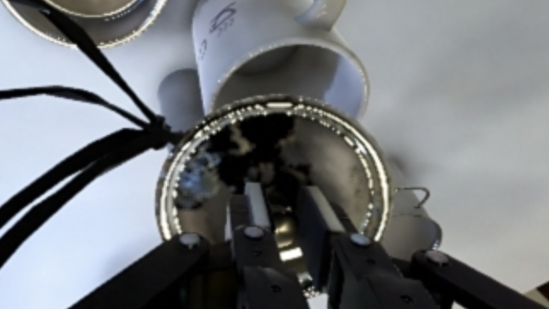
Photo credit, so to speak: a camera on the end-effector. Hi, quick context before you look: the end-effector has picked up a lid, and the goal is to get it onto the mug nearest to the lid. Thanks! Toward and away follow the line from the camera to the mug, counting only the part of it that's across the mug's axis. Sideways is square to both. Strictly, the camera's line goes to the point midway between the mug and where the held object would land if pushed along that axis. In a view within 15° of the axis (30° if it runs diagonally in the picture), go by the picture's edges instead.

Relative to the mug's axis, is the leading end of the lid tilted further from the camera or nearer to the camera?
further

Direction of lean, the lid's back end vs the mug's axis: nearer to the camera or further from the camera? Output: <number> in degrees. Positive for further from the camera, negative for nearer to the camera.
-21

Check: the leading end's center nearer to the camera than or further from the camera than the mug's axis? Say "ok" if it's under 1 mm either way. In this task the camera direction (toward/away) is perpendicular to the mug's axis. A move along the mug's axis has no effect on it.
further

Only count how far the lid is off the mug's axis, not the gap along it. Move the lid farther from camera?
No

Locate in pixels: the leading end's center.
(271, 205)

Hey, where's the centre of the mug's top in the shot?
(287, 112)

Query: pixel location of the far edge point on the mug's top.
(304, 166)

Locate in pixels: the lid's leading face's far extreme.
(301, 283)

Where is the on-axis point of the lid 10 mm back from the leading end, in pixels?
(275, 218)

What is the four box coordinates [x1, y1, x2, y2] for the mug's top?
[207, 38, 370, 170]

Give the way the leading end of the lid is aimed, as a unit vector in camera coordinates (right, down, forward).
[0.03, -0.32, 0.95]

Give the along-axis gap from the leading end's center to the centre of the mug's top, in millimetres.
49.0

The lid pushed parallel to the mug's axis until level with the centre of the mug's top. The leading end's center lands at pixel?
(250, 130)

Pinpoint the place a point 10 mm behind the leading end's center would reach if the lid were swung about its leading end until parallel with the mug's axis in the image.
(276, 224)

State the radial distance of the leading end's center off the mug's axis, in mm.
21.0
